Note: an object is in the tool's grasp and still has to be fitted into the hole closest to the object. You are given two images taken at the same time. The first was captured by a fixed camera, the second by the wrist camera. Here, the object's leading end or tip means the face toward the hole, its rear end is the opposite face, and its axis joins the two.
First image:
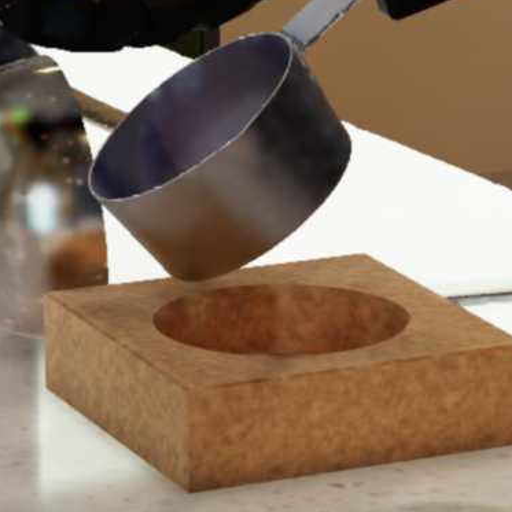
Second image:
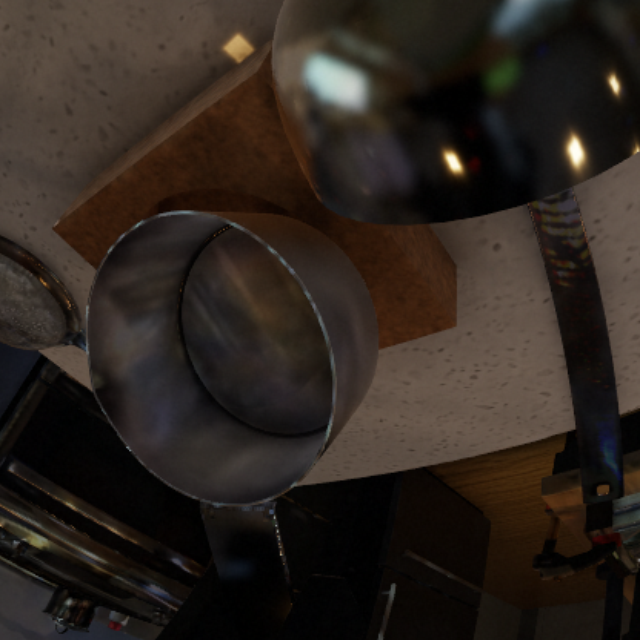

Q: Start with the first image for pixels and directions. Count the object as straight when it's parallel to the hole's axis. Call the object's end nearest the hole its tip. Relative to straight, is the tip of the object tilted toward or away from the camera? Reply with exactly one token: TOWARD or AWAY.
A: AWAY

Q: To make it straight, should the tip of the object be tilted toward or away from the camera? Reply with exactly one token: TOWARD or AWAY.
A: TOWARD

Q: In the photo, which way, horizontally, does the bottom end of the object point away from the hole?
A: Right

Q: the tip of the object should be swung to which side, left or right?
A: left

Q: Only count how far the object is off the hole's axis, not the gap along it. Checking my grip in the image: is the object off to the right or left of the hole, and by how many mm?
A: Left, 4.6 mm

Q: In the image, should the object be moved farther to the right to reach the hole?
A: Yes

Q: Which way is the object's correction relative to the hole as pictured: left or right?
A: Right

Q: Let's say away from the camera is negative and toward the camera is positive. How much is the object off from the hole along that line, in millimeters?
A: -16.5 mm

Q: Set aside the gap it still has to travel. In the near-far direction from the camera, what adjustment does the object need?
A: Move it nearer the camera.
